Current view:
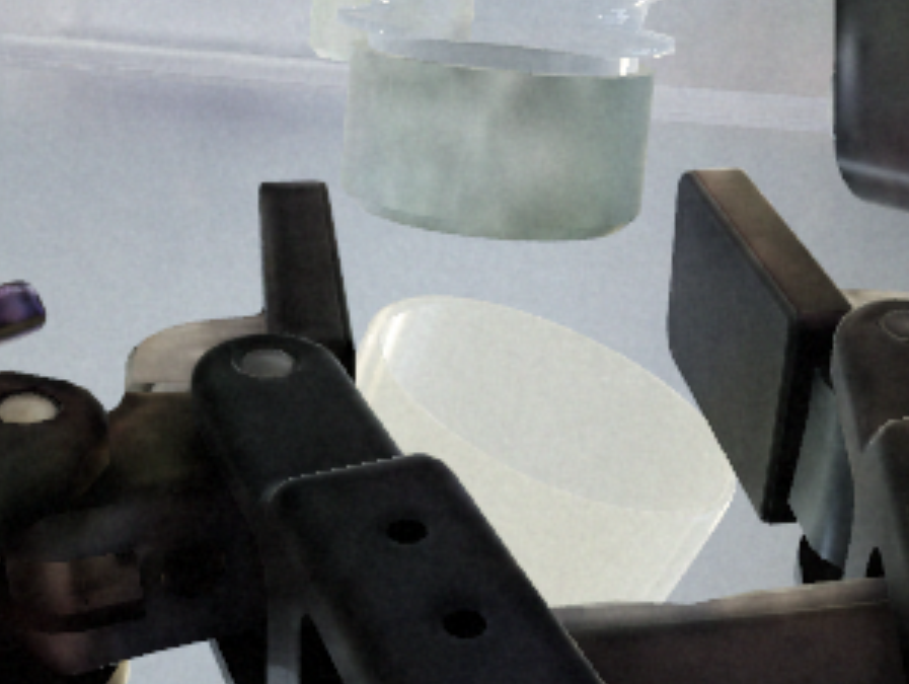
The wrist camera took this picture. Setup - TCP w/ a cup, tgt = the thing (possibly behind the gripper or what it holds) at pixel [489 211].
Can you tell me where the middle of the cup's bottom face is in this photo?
(557, 397)
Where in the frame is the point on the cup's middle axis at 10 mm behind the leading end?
(515, 480)
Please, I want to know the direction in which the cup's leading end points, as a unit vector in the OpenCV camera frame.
[0.35, -0.90, -0.26]
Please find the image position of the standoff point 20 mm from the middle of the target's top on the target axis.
(467, 422)
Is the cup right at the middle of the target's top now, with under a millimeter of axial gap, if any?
no
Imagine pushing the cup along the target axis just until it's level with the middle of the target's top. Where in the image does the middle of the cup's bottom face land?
(579, 204)
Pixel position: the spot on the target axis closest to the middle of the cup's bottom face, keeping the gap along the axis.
(468, 413)
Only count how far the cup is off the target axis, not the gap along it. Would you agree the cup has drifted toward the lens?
No
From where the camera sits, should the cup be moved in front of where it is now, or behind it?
in front
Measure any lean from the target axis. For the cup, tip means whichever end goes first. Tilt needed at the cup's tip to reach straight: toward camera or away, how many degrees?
Away, 7°
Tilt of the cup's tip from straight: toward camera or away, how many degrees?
Toward, 7°
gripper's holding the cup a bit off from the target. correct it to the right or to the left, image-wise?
to the left
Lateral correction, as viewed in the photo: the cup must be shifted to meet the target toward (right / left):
Left
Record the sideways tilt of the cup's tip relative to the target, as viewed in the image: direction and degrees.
Right, 18°
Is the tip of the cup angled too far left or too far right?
Too far right
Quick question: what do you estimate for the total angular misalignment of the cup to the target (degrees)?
19
